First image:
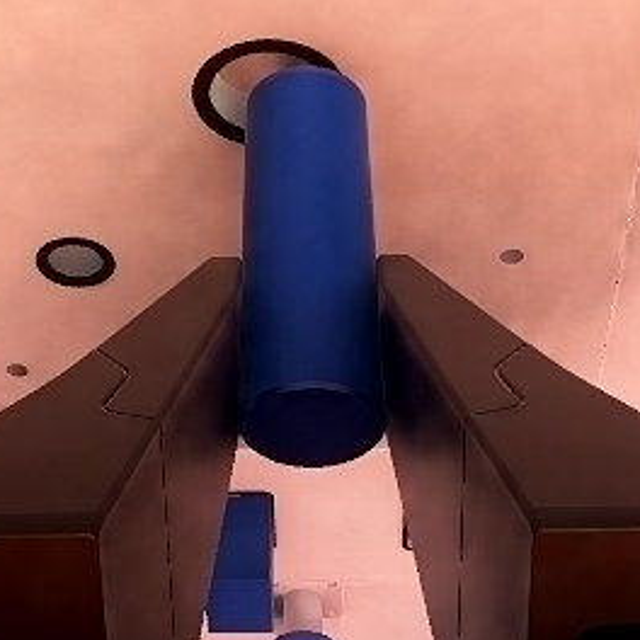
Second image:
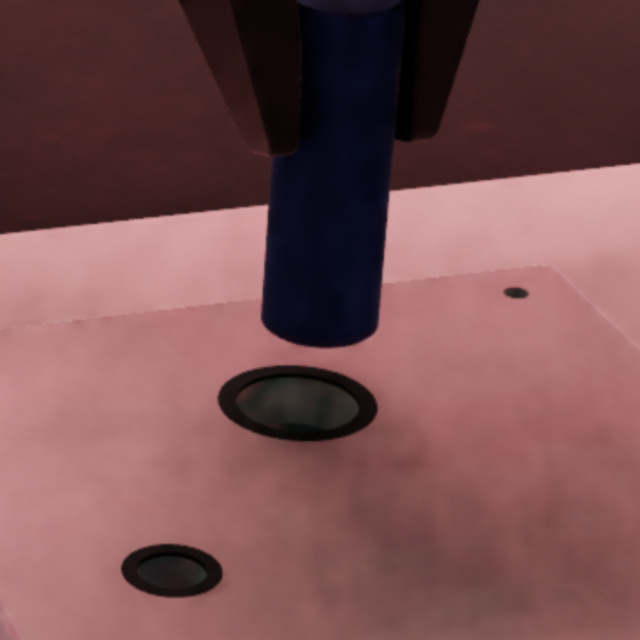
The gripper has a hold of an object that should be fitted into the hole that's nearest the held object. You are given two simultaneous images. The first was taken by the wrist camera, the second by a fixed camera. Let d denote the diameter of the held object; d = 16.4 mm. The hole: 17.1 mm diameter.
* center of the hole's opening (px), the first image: (269, 95)
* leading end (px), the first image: (306, 107)
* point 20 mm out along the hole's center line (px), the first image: (267, 205)
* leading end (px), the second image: (319, 323)
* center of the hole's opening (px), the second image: (297, 402)
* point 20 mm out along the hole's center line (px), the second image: (307, 273)
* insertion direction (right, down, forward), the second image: [-0.02, 0.89, 0.46]
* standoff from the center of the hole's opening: 8.5 mm
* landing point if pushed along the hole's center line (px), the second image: (315, 376)
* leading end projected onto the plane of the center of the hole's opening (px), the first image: (305, 62)

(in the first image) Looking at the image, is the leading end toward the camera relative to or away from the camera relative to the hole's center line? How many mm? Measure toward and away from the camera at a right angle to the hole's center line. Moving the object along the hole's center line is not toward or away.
6.5 mm toward

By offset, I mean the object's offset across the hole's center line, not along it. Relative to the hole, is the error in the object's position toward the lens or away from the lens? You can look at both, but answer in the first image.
Toward the lens
